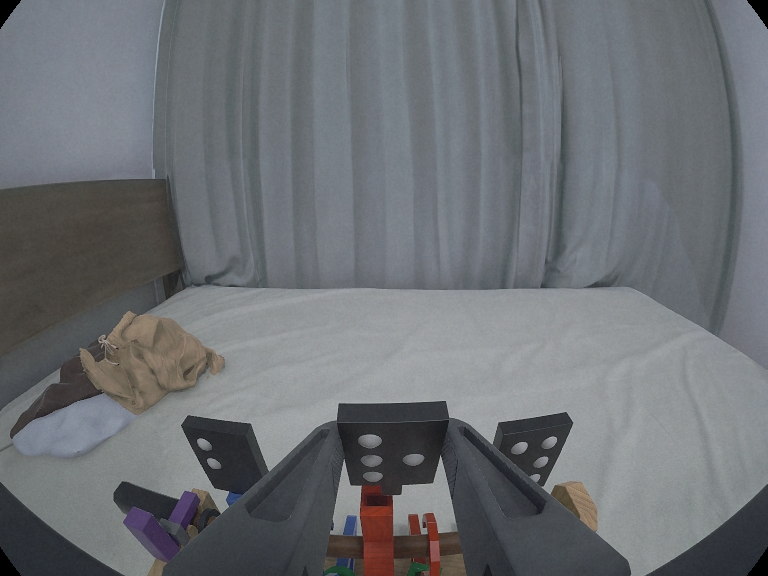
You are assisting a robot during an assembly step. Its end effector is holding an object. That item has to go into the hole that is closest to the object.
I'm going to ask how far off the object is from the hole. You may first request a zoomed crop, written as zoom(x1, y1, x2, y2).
zoom(320, 430, 450, 560)
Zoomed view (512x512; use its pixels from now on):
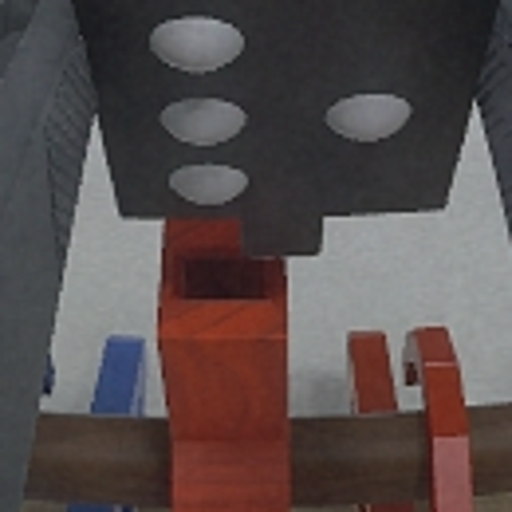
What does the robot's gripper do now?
Tilt the object's upper end 15° to the far side, pivoting on its lower end. Shift the object 6.2 mm left and 4.2 mm to the far side. Then push it straight in.
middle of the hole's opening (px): (223, 274)
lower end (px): (280, 245)
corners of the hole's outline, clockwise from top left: (179, 250), (268, 249), (269, 298), (176, 298)
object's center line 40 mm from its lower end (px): (285, 56)
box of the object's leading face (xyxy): [245, 227, 315, 262]
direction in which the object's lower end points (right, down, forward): [0.01, 0.86, 0.51]
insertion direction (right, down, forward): [0.02, 0.96, 0.28]
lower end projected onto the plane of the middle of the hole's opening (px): (281, 301)
